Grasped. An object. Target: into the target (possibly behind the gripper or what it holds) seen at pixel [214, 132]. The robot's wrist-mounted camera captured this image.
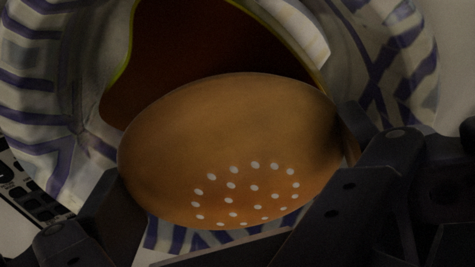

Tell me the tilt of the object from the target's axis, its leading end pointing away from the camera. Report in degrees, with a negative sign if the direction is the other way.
-8.8

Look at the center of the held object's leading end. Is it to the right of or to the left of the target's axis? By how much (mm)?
right, 6 mm

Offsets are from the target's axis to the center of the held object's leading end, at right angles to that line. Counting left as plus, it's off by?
-6 mm

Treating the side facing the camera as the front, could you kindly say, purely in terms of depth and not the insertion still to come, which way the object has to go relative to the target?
Toward the back
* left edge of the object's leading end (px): [126, 155]
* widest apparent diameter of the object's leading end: 208 px
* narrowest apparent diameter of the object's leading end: 128 px
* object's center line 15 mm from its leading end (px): [239, 182]
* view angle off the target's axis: 41.4°
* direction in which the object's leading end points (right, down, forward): [-0.16, -0.76, 0.63]
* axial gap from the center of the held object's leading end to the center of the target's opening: 8 mm
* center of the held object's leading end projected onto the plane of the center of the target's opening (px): [232, 127]
